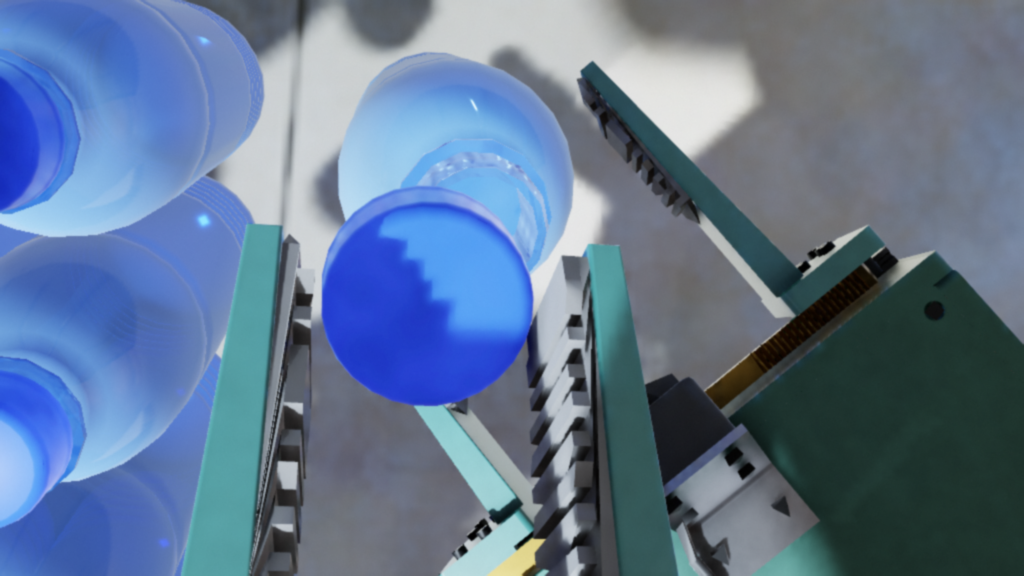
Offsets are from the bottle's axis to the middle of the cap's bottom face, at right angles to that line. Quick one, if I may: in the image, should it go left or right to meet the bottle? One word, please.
right

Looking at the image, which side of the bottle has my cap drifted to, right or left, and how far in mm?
Left, 11.8 mm

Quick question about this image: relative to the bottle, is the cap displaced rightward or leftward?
It's displaced leftward.
